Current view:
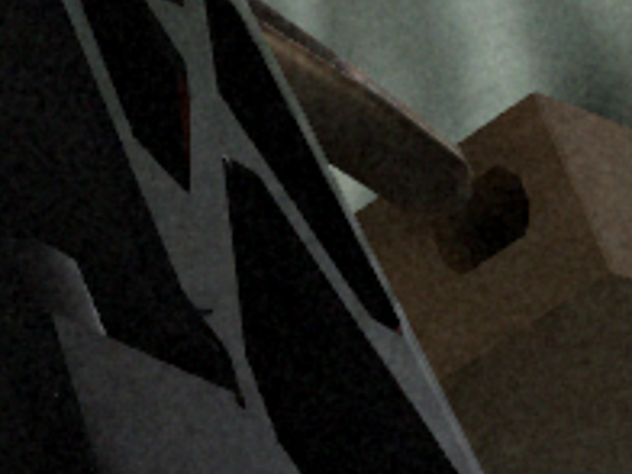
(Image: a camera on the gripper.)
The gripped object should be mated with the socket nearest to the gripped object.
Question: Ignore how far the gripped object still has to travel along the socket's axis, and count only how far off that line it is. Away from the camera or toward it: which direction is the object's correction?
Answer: Toward the camera.
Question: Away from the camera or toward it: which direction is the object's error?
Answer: Away from the camera.
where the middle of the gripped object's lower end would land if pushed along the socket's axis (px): [460, 200]
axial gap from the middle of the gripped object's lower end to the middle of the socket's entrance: 0 mm
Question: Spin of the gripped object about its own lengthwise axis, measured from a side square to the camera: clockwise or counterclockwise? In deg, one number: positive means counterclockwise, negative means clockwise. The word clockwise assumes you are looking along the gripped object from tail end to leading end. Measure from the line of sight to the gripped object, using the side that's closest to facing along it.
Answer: -31.2
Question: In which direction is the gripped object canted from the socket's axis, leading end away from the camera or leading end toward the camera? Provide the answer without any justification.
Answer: toward
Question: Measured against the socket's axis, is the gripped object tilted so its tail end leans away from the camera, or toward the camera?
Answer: away
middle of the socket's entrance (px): [480, 219]
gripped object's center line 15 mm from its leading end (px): [318, 97]
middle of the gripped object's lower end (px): [457, 198]
